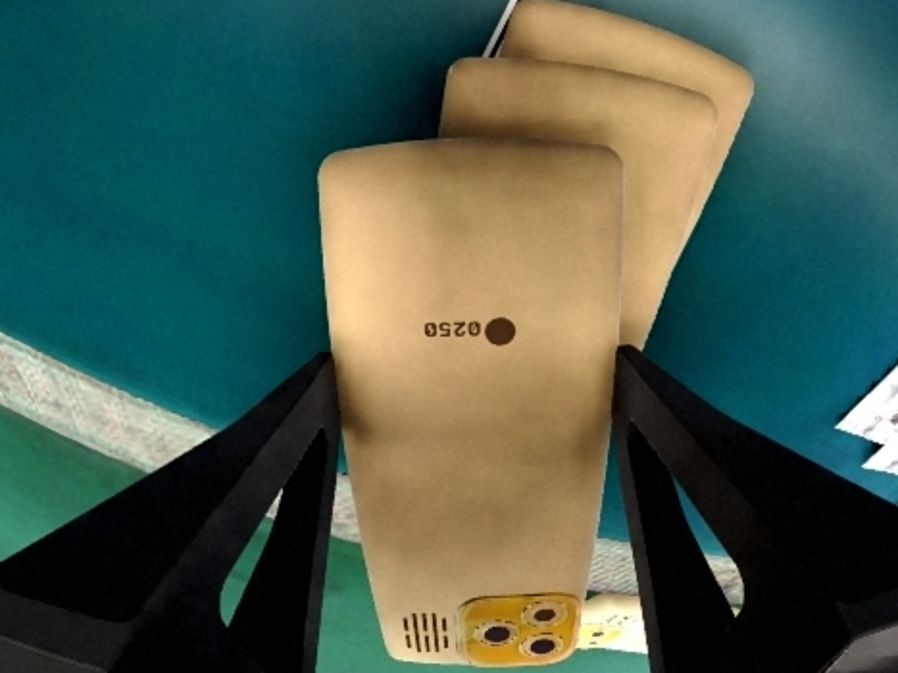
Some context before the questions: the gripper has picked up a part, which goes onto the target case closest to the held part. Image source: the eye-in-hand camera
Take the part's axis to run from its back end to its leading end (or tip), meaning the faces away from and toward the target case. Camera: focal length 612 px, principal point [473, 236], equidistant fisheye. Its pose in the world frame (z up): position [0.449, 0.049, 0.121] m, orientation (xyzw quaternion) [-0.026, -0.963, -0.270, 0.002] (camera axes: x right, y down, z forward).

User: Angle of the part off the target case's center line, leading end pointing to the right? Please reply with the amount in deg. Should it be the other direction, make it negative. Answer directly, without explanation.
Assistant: -1
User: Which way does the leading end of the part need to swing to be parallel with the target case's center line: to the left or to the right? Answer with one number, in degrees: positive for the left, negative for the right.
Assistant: -1
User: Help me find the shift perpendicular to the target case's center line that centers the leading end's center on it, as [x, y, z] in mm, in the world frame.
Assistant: [-14.2, -7.2, 0.0]
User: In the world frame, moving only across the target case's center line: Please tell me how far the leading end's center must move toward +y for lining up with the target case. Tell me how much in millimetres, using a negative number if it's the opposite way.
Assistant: -7.2
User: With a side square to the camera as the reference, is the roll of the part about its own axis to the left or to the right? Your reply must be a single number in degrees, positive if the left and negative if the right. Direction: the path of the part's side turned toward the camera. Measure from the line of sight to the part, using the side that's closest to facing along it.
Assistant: -1
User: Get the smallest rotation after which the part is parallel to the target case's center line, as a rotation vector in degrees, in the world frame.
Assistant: [-16, 1, 0]
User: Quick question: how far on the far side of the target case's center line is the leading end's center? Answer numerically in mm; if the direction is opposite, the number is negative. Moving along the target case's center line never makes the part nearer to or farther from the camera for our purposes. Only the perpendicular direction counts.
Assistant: 6.6
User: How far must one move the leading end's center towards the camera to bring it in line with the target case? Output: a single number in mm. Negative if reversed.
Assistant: 6.6
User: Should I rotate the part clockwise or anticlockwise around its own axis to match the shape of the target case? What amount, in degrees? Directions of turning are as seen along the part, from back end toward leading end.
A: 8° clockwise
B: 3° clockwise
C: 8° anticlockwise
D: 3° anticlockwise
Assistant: A
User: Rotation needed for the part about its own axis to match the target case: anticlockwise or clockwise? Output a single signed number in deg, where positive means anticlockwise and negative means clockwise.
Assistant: -8
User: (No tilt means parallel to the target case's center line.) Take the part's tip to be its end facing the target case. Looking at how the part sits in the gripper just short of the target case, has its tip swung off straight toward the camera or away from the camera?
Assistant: Its tip has swung 16° away from the camera.
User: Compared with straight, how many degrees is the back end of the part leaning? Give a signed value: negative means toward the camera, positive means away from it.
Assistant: -16°
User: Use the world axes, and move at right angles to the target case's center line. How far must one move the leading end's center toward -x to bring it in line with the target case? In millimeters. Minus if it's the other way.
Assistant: 14.2
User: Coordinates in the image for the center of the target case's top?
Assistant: [535, 368]
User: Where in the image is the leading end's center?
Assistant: [477, 463]
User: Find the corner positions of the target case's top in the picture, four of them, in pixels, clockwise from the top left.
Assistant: [461, 85], [714, 119], [572, 519], [417, 514]
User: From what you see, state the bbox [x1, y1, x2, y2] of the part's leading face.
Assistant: [314, 136, 624, 648]
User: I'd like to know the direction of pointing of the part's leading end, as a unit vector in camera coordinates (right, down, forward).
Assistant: [-0.02, -0.27, 0.96]
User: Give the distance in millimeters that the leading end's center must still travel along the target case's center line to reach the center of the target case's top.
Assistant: 21.2 mm
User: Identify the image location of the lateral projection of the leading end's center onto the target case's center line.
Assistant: [544, 438]
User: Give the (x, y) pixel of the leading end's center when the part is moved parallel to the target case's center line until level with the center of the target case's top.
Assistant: [475, 393]
